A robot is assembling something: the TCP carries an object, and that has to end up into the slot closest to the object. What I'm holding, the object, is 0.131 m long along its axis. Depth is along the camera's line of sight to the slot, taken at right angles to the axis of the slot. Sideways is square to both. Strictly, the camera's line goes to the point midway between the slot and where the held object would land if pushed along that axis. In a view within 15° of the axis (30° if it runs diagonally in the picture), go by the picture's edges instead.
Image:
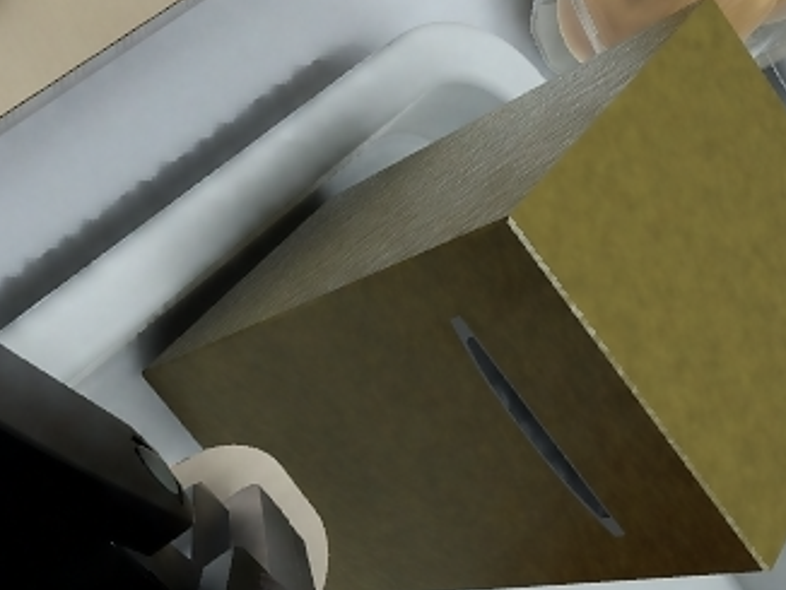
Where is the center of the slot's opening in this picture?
(533, 430)

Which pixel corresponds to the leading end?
(296, 488)

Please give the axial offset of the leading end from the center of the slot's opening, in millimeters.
19

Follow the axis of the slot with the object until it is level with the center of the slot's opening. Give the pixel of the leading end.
(373, 401)

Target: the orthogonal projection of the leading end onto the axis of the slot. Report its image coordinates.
(459, 530)

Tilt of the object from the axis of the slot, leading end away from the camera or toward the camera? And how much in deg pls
4° toward

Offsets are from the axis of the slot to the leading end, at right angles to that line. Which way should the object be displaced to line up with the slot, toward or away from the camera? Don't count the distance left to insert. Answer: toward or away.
toward

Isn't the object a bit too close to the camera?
No

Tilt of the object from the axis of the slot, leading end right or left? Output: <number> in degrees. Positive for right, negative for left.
+4

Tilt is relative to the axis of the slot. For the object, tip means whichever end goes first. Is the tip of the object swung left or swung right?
It's swung right.
